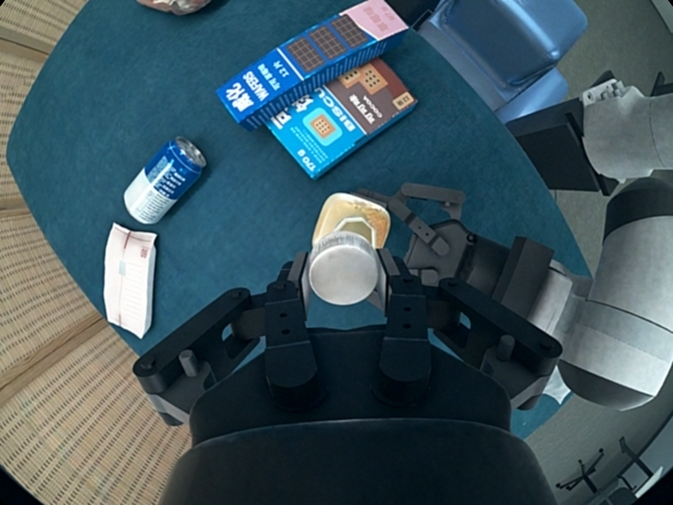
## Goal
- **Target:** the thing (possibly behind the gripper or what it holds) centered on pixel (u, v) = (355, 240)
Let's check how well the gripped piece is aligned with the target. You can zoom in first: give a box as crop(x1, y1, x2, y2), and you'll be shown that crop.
crop(260, 210, 380, 330)
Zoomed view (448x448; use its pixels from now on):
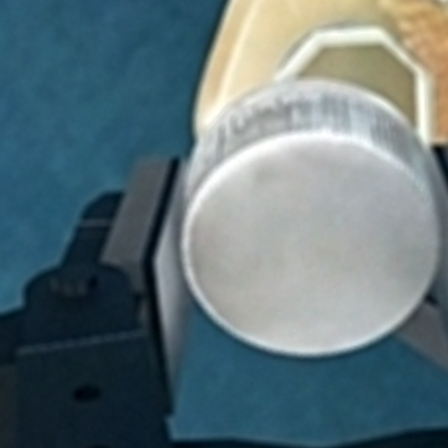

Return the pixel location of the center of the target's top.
x=354, y=115

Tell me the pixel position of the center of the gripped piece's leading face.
x=309, y=192

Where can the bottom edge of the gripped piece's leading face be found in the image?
x=308, y=296

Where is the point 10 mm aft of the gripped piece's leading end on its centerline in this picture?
x=310, y=225

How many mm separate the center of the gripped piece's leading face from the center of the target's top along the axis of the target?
Unclear from nearly end-on: probably 33 to 54 mm. A look from the side would settle it.

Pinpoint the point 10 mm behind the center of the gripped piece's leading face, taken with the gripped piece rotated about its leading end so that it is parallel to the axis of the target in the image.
x=311, y=209

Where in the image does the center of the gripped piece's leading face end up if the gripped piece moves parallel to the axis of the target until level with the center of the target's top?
x=303, y=144

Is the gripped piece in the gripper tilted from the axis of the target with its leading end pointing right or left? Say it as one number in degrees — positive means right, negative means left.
0

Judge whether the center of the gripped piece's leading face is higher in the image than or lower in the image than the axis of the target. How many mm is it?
5.5 mm lower

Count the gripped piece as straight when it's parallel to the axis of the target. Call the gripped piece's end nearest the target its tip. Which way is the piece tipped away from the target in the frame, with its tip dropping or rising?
rising

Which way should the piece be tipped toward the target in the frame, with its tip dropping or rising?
dropping
